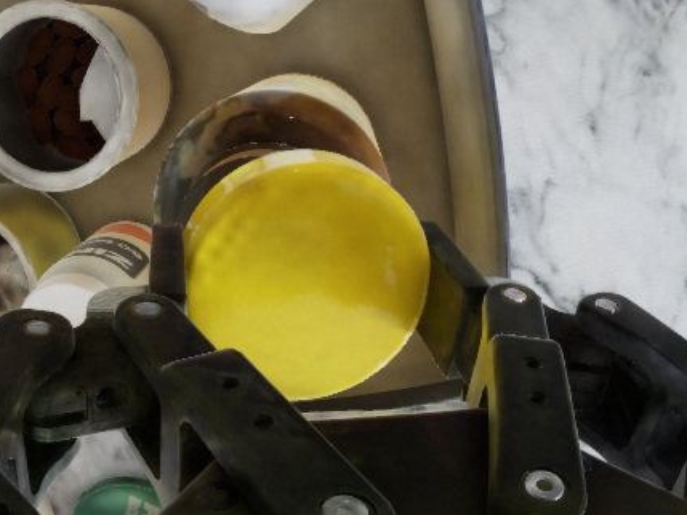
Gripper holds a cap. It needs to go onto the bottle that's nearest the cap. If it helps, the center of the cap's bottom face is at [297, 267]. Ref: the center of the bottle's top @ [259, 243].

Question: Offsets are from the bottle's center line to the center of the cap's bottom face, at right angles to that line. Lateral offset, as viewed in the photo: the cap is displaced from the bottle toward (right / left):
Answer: Right
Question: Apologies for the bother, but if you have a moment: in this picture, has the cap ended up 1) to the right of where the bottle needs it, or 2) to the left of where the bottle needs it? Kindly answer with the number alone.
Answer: 1
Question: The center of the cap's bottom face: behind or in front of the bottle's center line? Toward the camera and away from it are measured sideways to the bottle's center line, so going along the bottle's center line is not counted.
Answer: In front
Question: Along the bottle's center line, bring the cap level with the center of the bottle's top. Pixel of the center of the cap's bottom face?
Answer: [305, 228]
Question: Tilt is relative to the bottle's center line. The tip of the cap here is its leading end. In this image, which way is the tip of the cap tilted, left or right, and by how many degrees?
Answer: Left, 14.0 degrees
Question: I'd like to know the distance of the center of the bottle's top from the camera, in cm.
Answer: 20.2 cm
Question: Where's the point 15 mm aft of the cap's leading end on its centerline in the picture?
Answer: [308, 292]
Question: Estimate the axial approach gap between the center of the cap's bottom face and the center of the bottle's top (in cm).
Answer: 3.47 cm
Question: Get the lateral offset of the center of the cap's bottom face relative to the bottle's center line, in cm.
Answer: 1.39 cm
